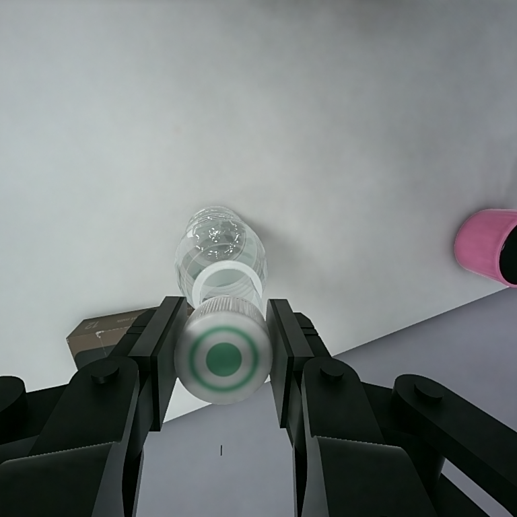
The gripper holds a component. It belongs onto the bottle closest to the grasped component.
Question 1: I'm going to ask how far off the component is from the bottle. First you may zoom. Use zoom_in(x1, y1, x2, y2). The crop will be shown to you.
zoom_in(160, 260, 300, 400)
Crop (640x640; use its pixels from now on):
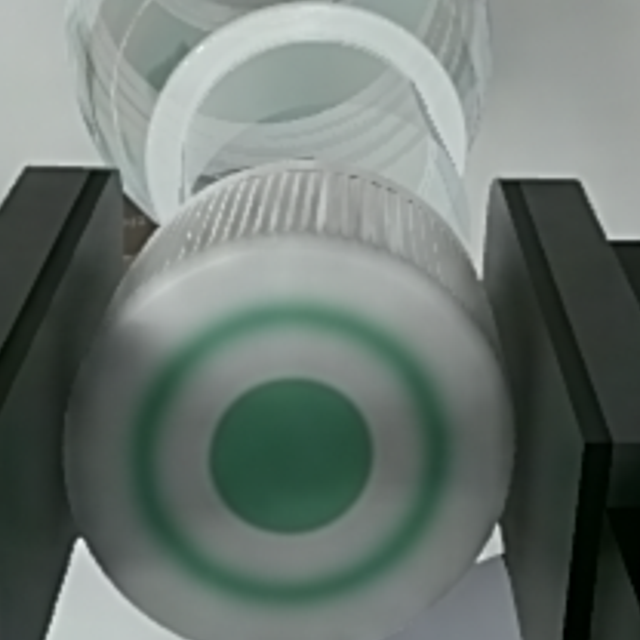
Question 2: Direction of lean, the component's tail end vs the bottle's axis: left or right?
left
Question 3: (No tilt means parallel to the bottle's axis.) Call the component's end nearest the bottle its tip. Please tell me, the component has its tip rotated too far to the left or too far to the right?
Too far to the right.
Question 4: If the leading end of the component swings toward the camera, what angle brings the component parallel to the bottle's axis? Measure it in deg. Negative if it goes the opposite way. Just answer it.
10
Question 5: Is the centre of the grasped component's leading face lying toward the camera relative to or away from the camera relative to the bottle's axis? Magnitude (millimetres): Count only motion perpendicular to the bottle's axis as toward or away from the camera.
away, 4.6 mm
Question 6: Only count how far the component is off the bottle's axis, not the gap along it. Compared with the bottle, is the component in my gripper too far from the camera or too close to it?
It's too far from the camera.
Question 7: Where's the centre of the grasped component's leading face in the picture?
[305, 338]
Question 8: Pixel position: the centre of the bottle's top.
[328, 240]
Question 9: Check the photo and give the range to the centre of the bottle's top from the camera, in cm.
10.7 cm
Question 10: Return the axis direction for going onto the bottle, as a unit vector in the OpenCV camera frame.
[-0.20, -0.26, 0.94]
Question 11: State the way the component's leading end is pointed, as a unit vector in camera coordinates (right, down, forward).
[-0.08, -0.11, 0.99]
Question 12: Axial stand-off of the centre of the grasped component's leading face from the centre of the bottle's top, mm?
7.0 mm
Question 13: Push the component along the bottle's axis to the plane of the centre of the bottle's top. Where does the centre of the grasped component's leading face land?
[298, 295]
